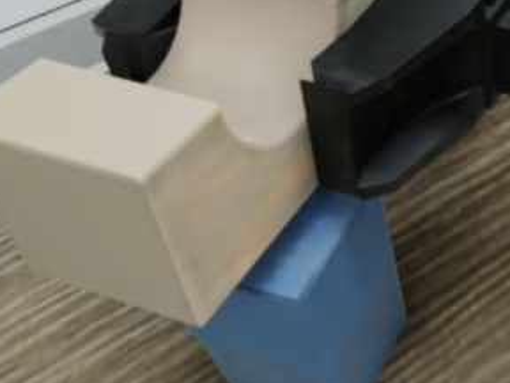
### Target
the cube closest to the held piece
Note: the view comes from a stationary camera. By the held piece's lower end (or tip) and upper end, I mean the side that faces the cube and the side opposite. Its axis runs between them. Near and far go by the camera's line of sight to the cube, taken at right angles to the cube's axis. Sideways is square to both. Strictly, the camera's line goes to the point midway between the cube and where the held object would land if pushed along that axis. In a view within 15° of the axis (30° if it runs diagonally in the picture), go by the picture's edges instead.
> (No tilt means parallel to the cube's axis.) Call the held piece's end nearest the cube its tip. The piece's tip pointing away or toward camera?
toward

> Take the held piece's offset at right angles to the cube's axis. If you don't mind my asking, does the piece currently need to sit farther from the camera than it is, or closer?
closer

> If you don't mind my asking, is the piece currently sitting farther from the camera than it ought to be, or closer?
farther

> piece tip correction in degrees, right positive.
5

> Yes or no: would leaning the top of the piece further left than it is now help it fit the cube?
yes

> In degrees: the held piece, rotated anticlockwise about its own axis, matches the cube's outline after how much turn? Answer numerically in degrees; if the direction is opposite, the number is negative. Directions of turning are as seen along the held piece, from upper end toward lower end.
+1
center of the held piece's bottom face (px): (237, 171)
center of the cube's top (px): (264, 213)
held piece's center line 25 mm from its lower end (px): (201, 45)
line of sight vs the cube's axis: 41°
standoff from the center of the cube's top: 5.9 mm
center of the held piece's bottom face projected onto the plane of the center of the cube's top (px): (246, 193)
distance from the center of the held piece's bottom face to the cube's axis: 5.9 mm
